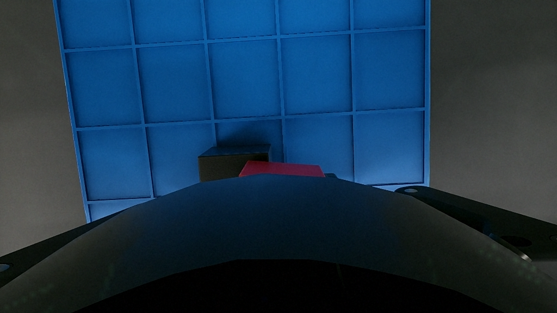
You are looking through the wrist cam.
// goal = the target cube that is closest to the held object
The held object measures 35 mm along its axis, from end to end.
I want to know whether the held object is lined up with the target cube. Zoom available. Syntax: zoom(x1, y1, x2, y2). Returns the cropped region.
zoom(150, 13, 450, 313)
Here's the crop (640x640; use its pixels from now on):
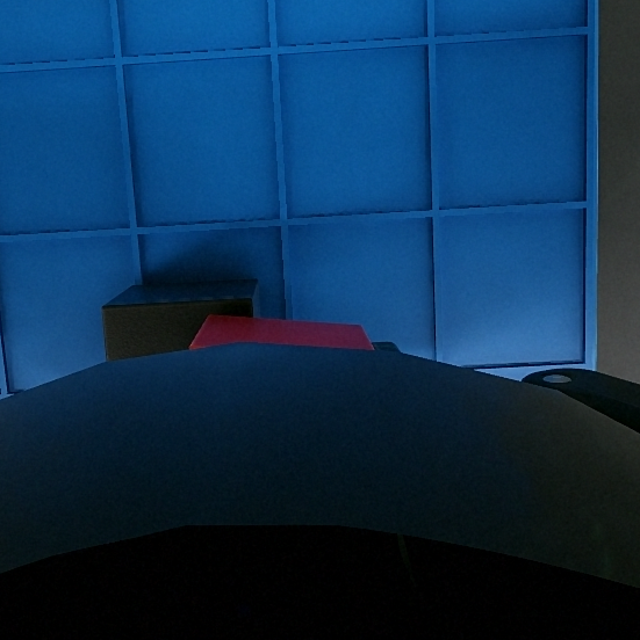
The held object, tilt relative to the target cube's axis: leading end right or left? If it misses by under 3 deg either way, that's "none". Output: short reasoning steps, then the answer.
Leading end at (280, 393)
10 mm back along its center line: (279, 406)
If it were straight, that would be at (279, 406)
The difference has a component of 0.0 px right
At about 4.6 px/mm, that's 0.0 / 4.6 = 0.0 mm
Its back end leans asin(0.0 / 10) = 0° that way
=> none
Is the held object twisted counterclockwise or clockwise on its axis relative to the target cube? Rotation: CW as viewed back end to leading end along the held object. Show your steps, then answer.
Across its leading end, its midline runs from (204, 388) to (356, 399)
Matched to the target cube, that would run from (204, 397) to (356, 390)
So it's rolled about 7° clockwise
=> Clockwise
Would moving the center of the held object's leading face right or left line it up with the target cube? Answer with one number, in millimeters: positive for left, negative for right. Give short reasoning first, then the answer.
Leading end at (280, 393), target cube at (181, 376)
Gap along the axis ≈ 2.6 mm
Pushed straight on, it lands at (280, 390)
Its miss has a component of 98.6 px right
Scale that way ≈ 4.29 px/mm
Offset = 98.6 / 4.29 = 23.0 mm
=> 23.0
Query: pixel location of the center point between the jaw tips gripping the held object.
(280, 387)
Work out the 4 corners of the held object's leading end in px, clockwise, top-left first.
(208, 314), (362, 324), (349, 471), (200, 461)
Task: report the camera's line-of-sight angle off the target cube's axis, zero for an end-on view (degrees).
17 deg
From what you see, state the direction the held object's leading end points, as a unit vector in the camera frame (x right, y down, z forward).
[0.02, -0.15, 0.99]
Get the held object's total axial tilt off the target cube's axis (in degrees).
1 deg
